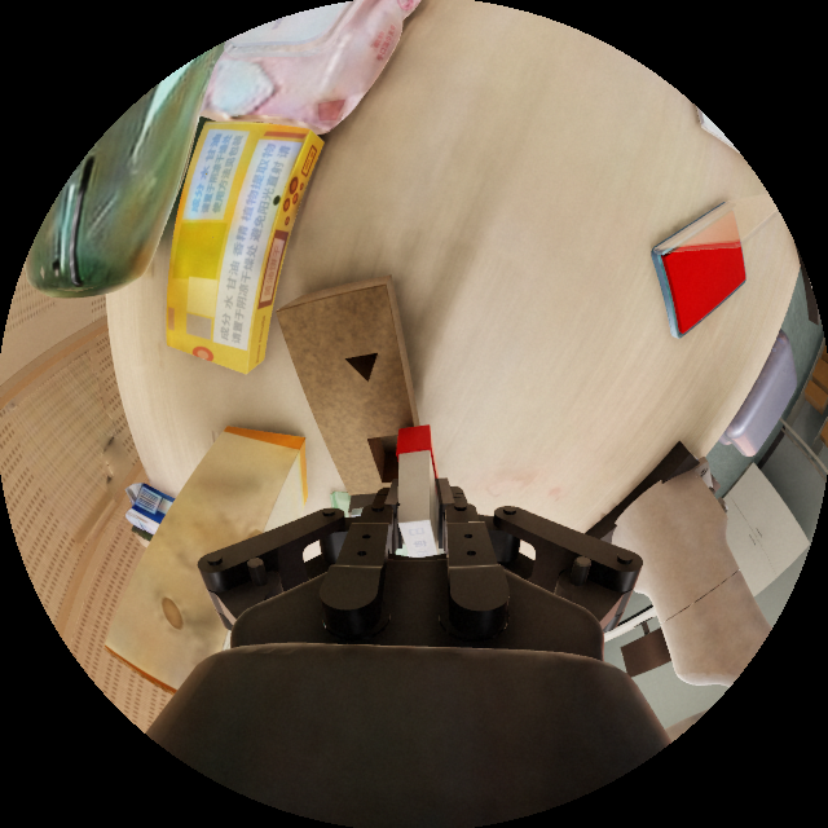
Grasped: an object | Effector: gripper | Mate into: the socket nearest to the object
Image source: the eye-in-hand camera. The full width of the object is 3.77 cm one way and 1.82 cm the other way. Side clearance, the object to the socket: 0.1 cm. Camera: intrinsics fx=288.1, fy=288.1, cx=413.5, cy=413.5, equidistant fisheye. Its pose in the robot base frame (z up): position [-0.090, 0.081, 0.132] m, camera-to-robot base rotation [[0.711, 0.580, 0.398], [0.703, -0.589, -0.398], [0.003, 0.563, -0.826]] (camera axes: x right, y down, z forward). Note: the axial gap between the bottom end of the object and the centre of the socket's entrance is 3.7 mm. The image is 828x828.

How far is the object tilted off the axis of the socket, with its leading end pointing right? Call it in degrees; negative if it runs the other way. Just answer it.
+1

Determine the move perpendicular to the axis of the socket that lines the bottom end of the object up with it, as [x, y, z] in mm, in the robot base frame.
[-5.6, -20.0, 0.0]

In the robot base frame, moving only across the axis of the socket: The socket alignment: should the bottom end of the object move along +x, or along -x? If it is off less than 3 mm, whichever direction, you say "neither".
-x

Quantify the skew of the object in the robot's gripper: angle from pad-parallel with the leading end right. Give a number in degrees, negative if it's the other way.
-1

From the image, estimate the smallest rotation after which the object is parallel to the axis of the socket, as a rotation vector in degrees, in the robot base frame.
[2, 3, 0]

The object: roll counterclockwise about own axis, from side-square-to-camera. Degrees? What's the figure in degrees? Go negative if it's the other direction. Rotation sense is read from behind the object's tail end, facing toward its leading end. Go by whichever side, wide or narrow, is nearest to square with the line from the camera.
+9

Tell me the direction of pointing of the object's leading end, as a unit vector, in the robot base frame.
[0.06, -0.04, -1.00]

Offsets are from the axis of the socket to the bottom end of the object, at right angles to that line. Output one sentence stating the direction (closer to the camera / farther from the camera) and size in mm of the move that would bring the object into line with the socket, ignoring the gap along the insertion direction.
Move it 11.1 mm farther from the camera.

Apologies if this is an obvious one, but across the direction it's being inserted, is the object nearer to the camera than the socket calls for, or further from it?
nearer

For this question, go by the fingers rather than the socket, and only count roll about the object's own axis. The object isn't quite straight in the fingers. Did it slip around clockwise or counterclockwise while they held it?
It slipped around counterclockwise, 8 degrees.
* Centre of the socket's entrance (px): (390, 460)
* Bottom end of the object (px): (419, 452)
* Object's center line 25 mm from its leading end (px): (419, 481)
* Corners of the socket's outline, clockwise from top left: (366, 438), (400, 434), (411, 480), (382, 483)
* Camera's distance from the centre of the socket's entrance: 18.2 cm
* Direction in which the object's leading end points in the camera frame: [0.01, -0.50, 0.86]
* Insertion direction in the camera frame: [0.00, -0.56, 0.83]
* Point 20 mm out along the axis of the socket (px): (388, 484)
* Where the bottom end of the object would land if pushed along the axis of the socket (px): (419, 448)
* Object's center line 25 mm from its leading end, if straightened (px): (420, 483)
